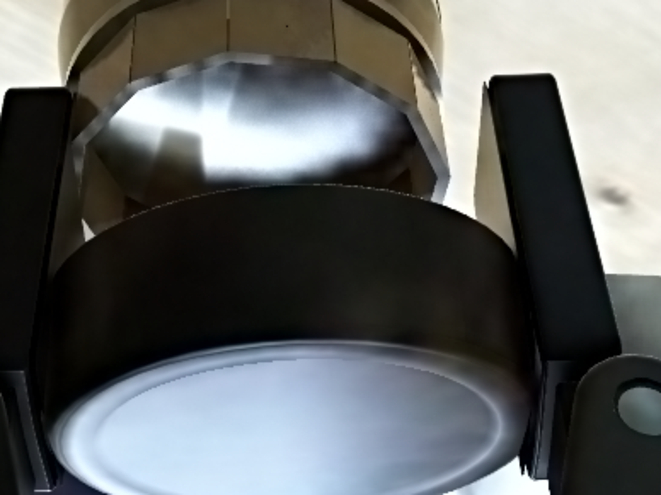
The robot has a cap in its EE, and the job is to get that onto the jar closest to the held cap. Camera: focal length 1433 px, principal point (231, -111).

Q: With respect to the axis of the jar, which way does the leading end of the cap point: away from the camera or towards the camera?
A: Towards

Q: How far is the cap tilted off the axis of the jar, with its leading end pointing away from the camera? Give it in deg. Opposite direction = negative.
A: -11.8
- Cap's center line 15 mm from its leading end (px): (294, 443)

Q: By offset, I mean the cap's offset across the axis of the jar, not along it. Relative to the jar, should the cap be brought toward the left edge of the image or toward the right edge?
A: It should be brought toward the left edge.

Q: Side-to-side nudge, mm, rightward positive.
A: -3.1 mm
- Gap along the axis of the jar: 13.6 mm
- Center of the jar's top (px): (254, 196)
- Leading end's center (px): (285, 297)
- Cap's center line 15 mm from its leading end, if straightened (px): (289, 427)
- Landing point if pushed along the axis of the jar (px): (281, 196)
